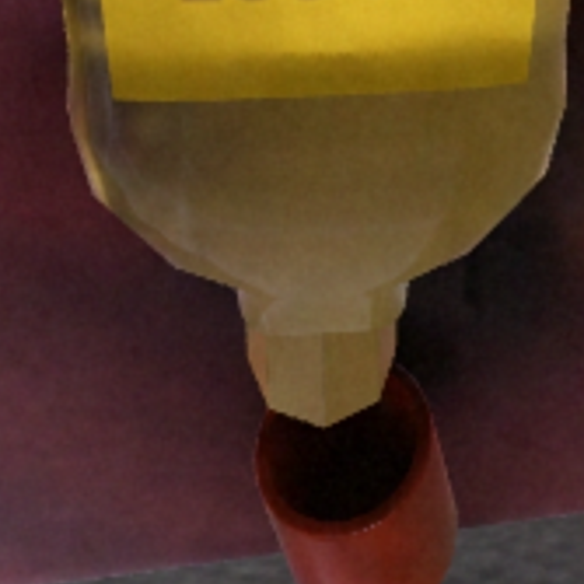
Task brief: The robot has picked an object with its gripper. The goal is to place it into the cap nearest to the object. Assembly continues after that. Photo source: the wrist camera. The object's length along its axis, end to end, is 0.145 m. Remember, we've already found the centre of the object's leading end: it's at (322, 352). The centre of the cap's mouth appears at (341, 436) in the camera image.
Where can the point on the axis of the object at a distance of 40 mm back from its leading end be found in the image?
(319, 65)
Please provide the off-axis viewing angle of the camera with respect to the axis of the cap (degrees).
33°
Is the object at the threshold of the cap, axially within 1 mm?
no
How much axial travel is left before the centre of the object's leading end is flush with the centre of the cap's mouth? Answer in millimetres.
12.1 mm
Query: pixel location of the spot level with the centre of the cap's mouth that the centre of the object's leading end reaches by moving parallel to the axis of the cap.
(344, 421)
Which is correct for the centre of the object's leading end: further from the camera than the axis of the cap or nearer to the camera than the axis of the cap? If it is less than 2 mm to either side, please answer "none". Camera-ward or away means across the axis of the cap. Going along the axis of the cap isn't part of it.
none
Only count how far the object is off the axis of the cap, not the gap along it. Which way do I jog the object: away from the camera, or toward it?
toward
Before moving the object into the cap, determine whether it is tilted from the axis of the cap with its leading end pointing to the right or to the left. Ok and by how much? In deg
left, 11°
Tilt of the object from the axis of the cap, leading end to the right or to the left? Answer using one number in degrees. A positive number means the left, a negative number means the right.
+11
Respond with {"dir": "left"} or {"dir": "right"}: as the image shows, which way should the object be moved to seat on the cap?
{"dir": "left"}
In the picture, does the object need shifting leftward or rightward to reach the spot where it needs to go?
It needs shifting leftward.
